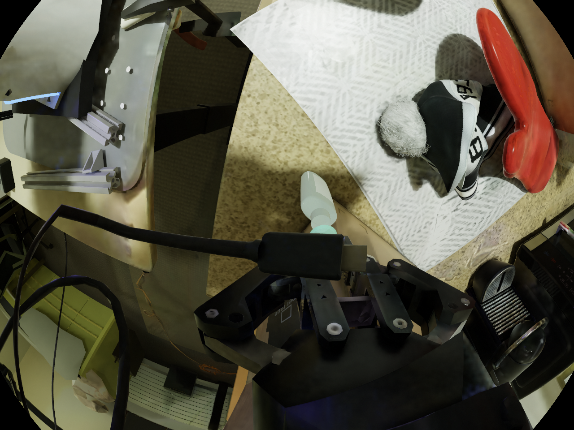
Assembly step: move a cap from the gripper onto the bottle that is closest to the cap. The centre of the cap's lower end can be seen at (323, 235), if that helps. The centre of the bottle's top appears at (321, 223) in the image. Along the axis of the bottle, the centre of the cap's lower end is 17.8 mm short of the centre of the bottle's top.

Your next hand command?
Tilt the cap's back end 9 degrees toward the camera, pivoting on its leading end. Then slide it straight on.

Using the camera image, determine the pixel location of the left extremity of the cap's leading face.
(309, 237)

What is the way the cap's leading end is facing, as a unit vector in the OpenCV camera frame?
[0.01, -0.61, 0.80]

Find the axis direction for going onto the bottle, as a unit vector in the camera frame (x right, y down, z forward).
[0.05, -0.48, 0.88]

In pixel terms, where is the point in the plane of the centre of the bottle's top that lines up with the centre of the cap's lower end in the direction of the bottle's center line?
(321, 224)
